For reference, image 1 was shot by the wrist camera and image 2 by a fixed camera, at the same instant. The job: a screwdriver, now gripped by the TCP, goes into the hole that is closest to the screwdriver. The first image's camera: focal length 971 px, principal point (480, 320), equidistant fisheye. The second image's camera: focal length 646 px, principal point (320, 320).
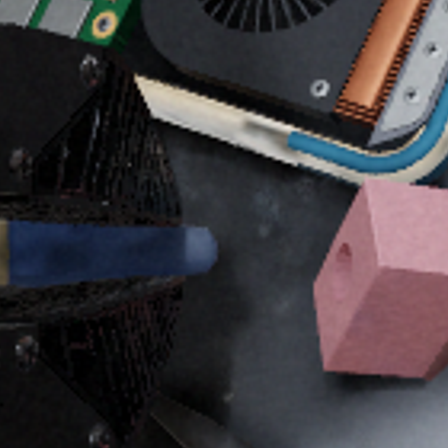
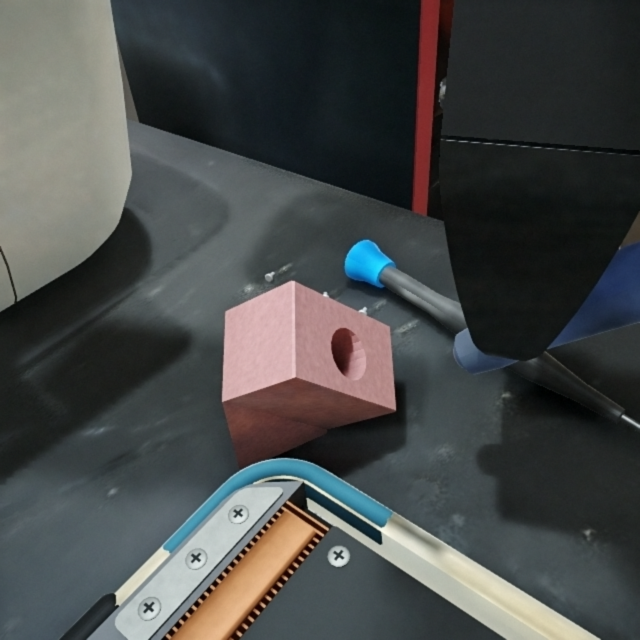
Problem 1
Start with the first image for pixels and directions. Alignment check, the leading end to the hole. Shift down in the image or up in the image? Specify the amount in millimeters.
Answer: Down, 2.0 mm
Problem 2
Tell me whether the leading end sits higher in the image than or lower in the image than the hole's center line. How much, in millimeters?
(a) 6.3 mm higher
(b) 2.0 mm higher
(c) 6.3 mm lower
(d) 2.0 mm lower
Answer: b
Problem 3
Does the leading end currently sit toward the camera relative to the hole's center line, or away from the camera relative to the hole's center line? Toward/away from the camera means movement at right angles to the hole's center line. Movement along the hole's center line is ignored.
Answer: Away
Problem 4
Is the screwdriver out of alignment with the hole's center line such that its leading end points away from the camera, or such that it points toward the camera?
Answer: Away
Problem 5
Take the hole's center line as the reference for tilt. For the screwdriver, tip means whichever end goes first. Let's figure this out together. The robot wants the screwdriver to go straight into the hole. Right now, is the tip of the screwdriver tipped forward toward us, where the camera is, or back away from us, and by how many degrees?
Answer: Back away from us, 3 degrees.
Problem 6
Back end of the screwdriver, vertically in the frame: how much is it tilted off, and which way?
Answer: 6°, down
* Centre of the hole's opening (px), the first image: (341, 273)
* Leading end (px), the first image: (215, 250)
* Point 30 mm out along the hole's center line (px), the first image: (203, 258)
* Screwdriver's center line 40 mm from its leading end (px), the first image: (27, 252)
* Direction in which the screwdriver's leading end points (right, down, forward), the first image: [0.87, -0.03, 0.49]
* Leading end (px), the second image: (458, 357)
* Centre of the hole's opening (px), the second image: (349, 353)
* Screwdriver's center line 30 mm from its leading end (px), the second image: (595, 300)
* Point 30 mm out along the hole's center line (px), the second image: (458, 316)
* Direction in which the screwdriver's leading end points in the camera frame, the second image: [-0.75, 0.39, 0.53]
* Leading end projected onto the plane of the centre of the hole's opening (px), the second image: (363, 385)
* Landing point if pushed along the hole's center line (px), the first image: (331, 263)
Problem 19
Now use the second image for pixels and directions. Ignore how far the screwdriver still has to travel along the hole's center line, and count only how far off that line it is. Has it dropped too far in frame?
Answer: Yes
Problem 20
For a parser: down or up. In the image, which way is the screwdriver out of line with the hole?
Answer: down
